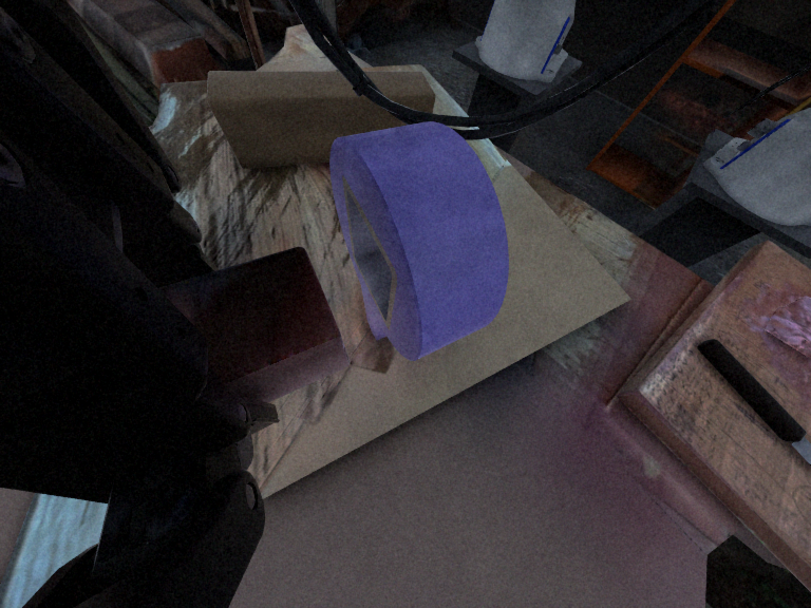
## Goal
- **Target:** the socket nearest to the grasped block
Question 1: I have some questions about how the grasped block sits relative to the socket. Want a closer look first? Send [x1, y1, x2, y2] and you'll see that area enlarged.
[120, 90, 470, 440]
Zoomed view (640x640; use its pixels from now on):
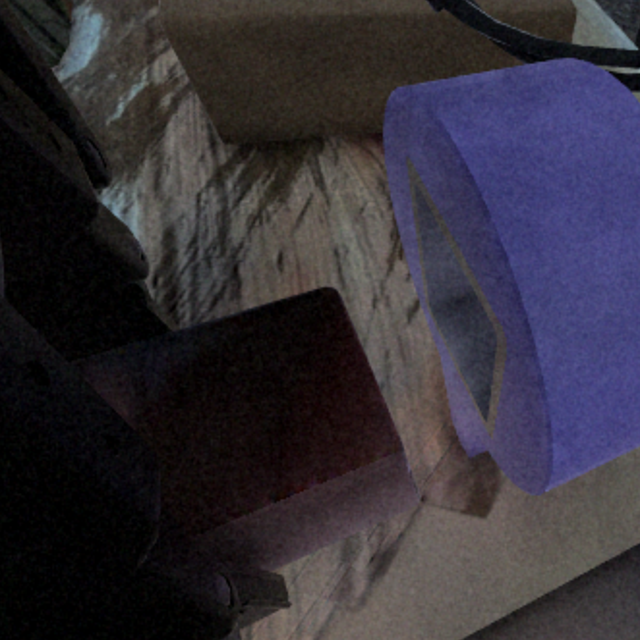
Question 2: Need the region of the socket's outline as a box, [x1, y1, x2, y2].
[413, 178, 498, 425]
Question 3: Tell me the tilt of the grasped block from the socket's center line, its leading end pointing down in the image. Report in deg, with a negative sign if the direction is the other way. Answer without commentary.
0
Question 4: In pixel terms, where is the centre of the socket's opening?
(454, 317)
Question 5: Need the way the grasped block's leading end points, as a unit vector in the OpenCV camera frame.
[0.89, -0.36, 0.29]
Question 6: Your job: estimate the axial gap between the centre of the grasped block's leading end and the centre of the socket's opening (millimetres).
25.6
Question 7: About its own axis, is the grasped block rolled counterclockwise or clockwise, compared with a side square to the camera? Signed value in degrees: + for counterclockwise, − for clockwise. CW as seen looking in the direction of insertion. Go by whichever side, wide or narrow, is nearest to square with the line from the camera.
25
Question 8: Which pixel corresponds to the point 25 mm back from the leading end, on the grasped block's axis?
(286, 442)
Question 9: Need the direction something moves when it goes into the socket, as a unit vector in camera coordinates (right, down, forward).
[0.89, -0.36, 0.28]
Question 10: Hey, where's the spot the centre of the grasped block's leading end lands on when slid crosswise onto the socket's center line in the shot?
(362, 348)
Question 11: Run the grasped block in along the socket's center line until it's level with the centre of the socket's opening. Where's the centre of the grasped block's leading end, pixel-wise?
(475, 371)
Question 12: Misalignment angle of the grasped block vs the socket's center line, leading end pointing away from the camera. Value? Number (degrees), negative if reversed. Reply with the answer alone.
1
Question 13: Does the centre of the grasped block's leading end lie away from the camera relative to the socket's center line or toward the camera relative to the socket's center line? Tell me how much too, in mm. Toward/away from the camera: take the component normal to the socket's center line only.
Hard to tell from this view: probably between 9.0 mm toward and 2.0 mm away. A closer look or another angle would help.
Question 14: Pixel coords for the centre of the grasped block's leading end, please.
(385, 405)
